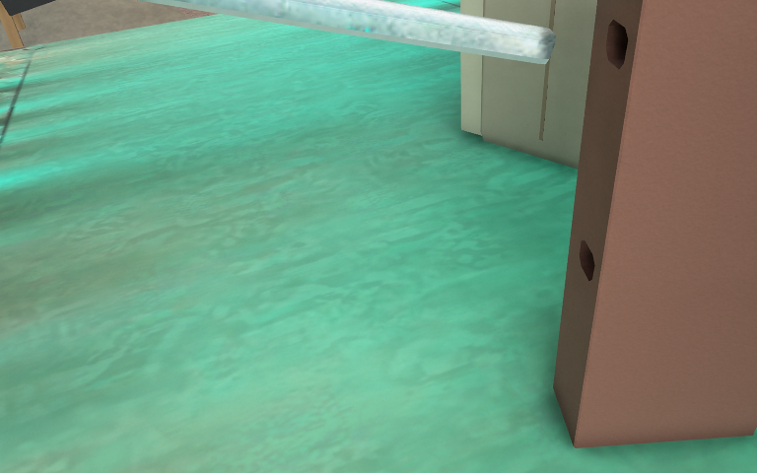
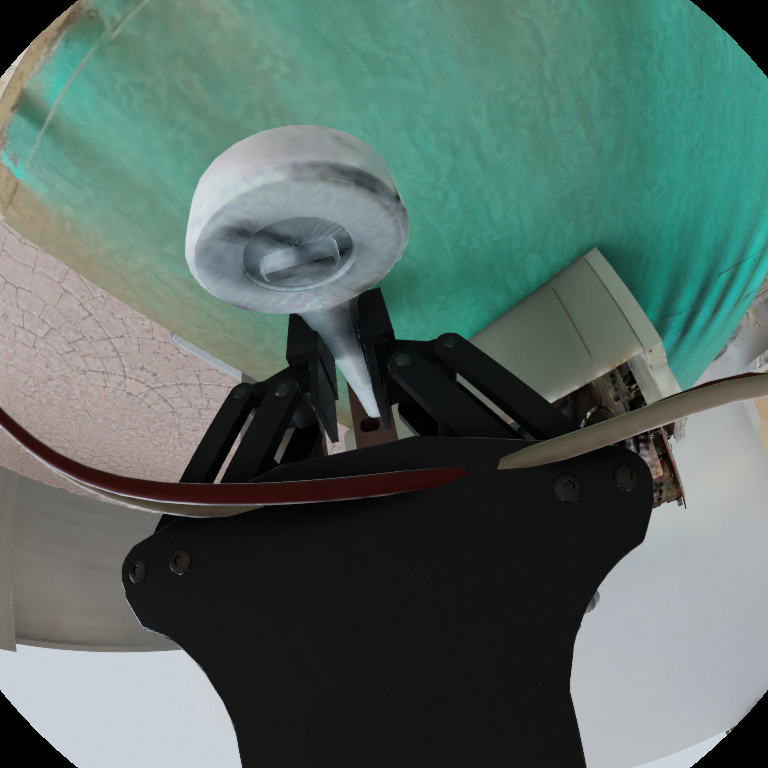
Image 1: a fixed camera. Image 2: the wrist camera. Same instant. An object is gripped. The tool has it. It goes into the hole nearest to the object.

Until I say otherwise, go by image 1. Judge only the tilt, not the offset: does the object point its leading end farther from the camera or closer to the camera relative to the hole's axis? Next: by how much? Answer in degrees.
Farther, 5°

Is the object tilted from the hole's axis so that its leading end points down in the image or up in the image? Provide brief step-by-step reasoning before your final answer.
Leading end at [547, 46]
50 mm back along its center line: [330, 9]
If it were straight, that would be at [330, 66]
The difference has a component of 55.6 px up in the image
At about 4.69 px/mm, that's 55.6 / 4.69 = 11.9 mm
Its back end leans asin(11.9 / 50) = 14° that way, so its leading end points down in the image
Answer: Down

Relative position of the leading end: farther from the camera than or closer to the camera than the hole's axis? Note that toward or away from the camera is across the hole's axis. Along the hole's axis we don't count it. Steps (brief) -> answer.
Image 1: leading end at [547, 46], hole at [616, 44]
Image 2: leading end at [377, 411], hole at [369, 424]
Let g be the gap along the axis, d the offset away from image 1's camera, and s the offset downward in image 1
s ≈ -0.9 mm
In image 1 it looks 14.6 mm out along the axis: 0.94 g + 0.35 d = 14.6
In image 2 it looks 6.6 mm across the axis (right is positive): 0.99 d - 0.14 s = 6.6
Solving: g = 13.1 mm, d = 6.5 mm
Answer: Farther
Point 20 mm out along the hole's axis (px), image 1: [524, 53]
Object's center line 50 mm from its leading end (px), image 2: [366, 389]
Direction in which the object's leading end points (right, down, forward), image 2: [0.07, 0.27, 0.96]
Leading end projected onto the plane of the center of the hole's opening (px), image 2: [379, 420]
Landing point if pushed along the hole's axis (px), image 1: [605, 41]

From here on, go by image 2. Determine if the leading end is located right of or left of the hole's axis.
Right

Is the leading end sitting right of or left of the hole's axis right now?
Right
